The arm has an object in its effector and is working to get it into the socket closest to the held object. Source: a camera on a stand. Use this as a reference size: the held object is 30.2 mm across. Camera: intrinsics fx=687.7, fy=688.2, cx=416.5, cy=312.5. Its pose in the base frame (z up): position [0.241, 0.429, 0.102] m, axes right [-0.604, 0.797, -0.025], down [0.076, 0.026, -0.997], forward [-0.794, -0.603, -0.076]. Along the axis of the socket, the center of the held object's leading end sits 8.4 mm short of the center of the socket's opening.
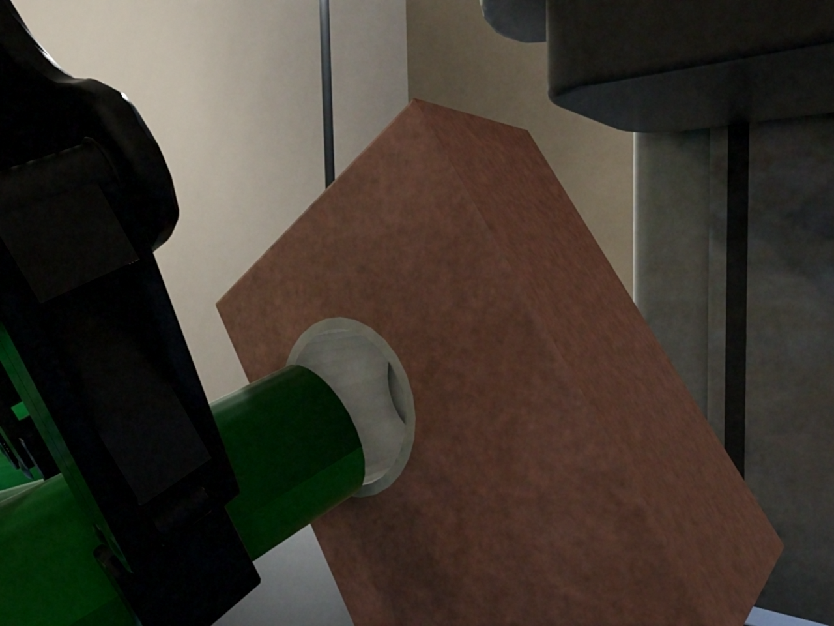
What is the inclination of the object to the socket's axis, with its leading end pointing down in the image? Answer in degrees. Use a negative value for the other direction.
-12
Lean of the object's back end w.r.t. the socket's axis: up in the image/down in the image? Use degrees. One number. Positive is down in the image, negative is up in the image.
12
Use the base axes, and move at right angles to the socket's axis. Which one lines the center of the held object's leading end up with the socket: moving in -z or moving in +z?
+z
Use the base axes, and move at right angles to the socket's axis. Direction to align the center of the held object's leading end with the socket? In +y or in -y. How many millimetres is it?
0.2 mm -y
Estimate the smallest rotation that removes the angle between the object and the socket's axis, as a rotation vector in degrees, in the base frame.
[0, -16, 10]
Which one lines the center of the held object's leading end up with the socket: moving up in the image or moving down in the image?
Up
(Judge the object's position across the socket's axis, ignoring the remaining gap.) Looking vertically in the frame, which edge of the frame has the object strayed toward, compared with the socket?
The bottom edge
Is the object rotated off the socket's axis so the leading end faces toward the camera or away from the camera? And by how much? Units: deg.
15° toward
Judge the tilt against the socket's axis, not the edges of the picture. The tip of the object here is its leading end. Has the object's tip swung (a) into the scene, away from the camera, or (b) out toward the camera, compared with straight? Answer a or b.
b
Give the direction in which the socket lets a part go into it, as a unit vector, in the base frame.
[-1.00, 0.00, 0.00]
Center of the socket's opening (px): (343,407)
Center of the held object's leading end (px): (317,431)
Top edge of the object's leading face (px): (286,365)
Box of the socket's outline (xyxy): [289, 329, 405, 485]
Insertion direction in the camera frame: [0.60, -0.08, 0.79]
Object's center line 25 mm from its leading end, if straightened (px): (218,460)
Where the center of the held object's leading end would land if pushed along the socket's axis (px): (344,423)
